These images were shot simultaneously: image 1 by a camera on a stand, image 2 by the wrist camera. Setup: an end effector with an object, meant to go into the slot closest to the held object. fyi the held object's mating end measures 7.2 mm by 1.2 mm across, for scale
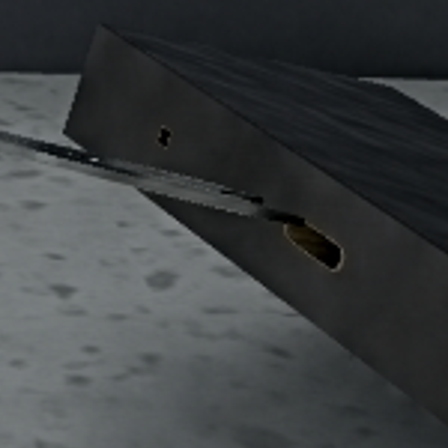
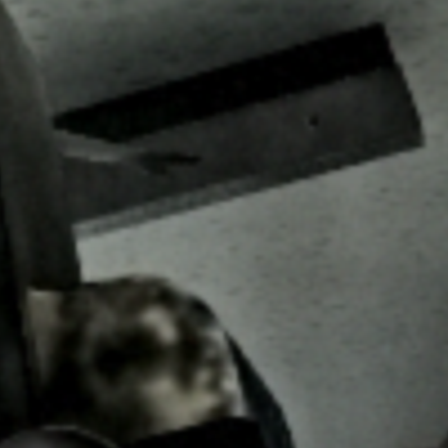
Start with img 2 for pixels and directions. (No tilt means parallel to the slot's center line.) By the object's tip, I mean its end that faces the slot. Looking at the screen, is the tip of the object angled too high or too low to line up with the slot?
Too high
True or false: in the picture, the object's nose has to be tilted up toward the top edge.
False
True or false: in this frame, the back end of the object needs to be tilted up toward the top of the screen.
True
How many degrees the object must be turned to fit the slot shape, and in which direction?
6° clockwise
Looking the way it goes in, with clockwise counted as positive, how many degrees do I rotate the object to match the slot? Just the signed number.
+6
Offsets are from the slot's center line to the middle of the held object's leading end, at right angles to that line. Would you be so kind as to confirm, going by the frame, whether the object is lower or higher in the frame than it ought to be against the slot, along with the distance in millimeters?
Lower, 0.7 mm
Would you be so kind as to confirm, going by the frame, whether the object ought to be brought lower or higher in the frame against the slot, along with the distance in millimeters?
Higher, 0.7 mm
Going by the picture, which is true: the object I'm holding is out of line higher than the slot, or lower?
lower
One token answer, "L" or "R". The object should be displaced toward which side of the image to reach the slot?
L
